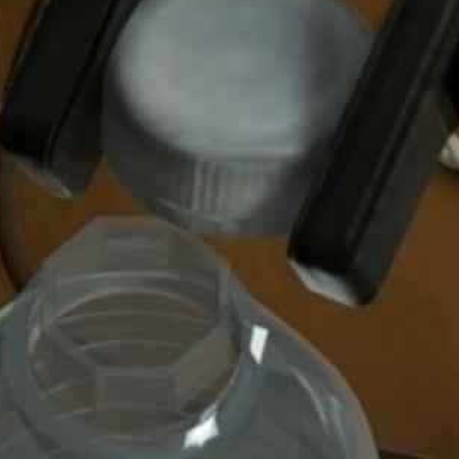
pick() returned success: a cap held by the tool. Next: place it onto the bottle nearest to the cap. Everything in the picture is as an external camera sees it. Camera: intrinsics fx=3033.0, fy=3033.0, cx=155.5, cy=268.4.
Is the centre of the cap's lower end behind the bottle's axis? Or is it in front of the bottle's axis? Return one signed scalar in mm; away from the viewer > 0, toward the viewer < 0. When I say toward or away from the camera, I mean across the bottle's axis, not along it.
-2.5
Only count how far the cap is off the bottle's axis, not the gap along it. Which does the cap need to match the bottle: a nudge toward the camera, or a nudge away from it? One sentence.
It needs a nudge away from the camera.
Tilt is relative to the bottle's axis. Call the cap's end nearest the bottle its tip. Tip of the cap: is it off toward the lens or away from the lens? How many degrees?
Toward the lens, 7°
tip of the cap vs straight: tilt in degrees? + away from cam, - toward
-7°
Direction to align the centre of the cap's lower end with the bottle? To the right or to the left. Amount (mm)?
left, 10.5 mm
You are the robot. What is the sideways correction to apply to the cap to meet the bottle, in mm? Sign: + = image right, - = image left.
-10.5 mm
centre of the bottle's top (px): [136, 295]
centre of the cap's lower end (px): [238, 136]
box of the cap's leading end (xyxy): [102, 38, 374, 240]
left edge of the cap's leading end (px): [101, 129]
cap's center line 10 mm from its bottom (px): [243, 69]
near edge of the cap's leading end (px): [236, 240]
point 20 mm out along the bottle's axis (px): [137, 197]
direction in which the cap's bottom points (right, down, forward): [-0.04, 0.64, 0.77]
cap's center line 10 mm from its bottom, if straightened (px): [241, 79]
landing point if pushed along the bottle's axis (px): [227, 317]
